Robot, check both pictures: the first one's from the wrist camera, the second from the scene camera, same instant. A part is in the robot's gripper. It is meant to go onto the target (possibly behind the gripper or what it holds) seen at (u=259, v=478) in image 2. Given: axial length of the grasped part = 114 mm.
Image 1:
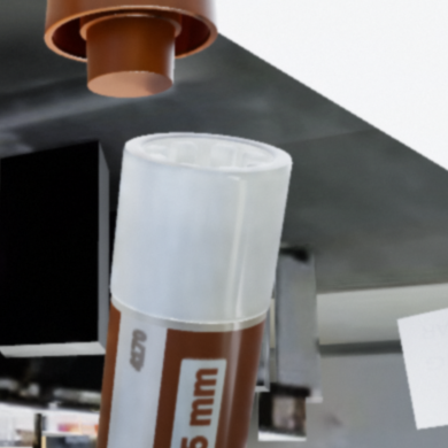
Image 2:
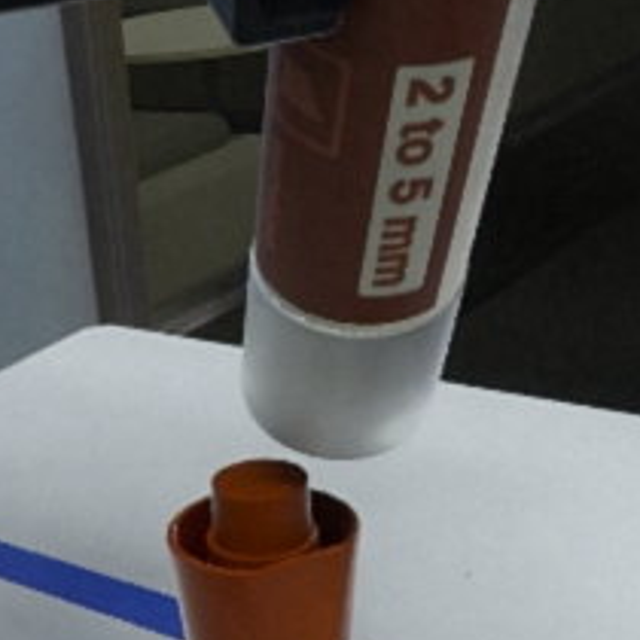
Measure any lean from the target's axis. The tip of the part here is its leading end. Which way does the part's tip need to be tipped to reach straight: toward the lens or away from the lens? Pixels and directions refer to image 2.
Toward the lens, by 27.2°.

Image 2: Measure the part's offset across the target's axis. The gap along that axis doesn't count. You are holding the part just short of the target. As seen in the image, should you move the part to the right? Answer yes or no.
No

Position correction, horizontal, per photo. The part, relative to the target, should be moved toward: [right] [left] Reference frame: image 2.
Left

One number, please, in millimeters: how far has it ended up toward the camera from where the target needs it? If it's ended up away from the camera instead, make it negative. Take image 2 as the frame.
-3.6 mm

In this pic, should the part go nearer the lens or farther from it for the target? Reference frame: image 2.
Nearer

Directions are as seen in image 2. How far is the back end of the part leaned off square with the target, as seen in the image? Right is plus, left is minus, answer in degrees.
6.3°

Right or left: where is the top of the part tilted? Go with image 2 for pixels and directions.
right
